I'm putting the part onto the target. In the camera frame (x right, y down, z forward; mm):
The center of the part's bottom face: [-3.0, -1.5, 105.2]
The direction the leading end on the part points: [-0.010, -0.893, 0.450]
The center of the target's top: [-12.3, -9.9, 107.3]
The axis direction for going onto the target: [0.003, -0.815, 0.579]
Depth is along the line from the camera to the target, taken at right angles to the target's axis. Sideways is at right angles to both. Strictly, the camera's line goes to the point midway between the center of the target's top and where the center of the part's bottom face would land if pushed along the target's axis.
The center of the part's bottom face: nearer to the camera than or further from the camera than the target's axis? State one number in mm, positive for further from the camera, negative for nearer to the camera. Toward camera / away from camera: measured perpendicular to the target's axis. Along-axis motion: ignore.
2.3
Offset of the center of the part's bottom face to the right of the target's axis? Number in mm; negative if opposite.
9.6
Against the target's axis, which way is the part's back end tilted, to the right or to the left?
right
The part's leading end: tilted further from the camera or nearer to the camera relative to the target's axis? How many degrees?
nearer, 9 degrees
